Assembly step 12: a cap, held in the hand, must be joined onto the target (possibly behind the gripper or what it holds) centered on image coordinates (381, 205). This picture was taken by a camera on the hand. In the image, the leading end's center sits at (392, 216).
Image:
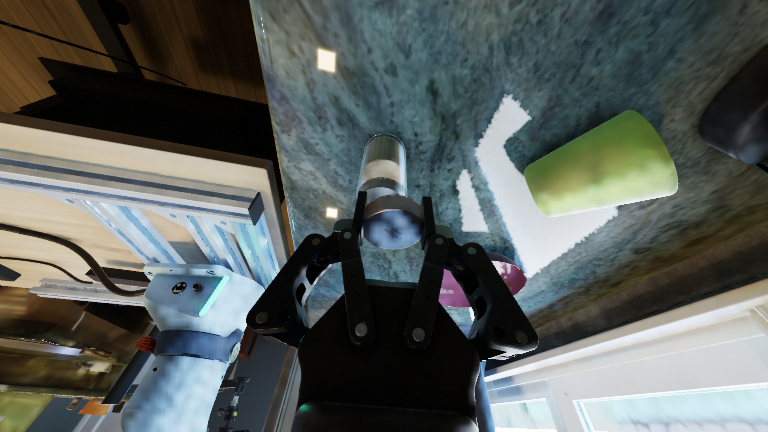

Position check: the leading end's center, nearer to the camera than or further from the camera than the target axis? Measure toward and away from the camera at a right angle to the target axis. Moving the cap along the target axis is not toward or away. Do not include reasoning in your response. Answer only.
nearer

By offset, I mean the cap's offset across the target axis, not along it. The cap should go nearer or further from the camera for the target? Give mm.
Further, 6.5 mm.
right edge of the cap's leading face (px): (423, 218)
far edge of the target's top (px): (380, 221)
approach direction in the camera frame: [0.05, -0.73, 0.68]
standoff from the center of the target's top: 18.7 mm
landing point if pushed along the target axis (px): (393, 199)
